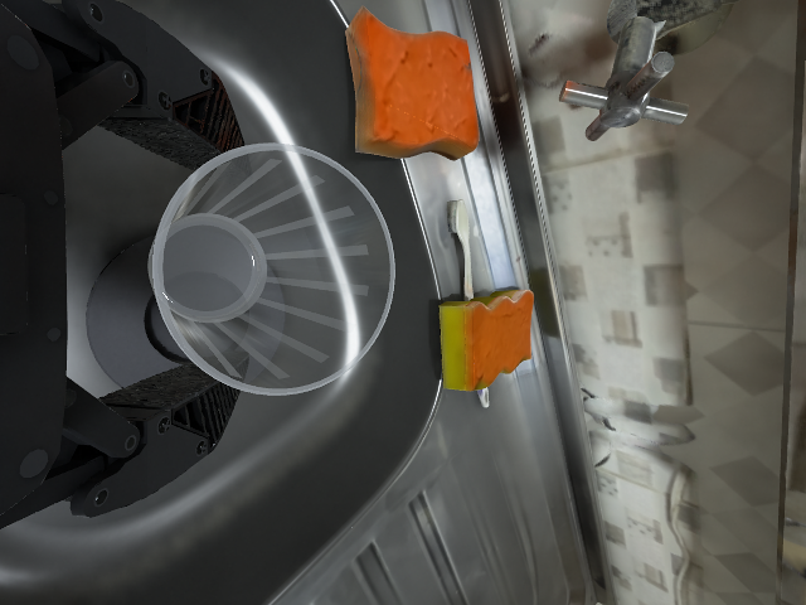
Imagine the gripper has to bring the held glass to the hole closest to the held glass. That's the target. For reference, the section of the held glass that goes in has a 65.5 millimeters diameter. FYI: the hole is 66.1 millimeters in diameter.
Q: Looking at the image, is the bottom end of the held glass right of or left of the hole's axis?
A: Left

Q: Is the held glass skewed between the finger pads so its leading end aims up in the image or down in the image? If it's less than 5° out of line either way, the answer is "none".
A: none

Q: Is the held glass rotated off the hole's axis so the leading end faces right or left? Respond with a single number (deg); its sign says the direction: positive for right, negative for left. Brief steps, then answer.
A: Leading end at (208, 268)
50 mm back along its center line: (232, 269)
If it were straight, that would be at (232, 268)
The difference has a component of 0.7 px right
At about 2.02 px/mm, that's 0.7 / 2.02 = 0.3 mm
Its tail end leans asin(0.3 / 50) = 0° that way
Answer: 0

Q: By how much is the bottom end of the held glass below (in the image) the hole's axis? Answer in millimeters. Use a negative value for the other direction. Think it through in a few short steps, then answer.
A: Leading end at (208, 268), hole at (201, 318)
Gap along the axis ≈ 33.9 mm
Pushed straight in, it lands at (195, 268)
Its miss has a component of 50.2 px up in the image
Scale that way ≈ 1.44 px/mm
Offset = 50.2 / 1.44 = 34.9 mm
Answer: -34.9

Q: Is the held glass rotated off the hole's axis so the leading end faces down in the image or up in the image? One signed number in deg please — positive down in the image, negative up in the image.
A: -1

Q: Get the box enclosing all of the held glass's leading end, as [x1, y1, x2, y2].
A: [150, 219, 256, 316]

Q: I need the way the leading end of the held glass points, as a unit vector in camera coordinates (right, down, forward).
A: [-0.65, -0.08, 0.76]

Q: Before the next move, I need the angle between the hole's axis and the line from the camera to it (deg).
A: 13°

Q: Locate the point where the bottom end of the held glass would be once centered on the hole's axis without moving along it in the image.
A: (213, 324)

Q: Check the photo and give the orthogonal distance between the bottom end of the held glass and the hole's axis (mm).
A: 35.0 mm
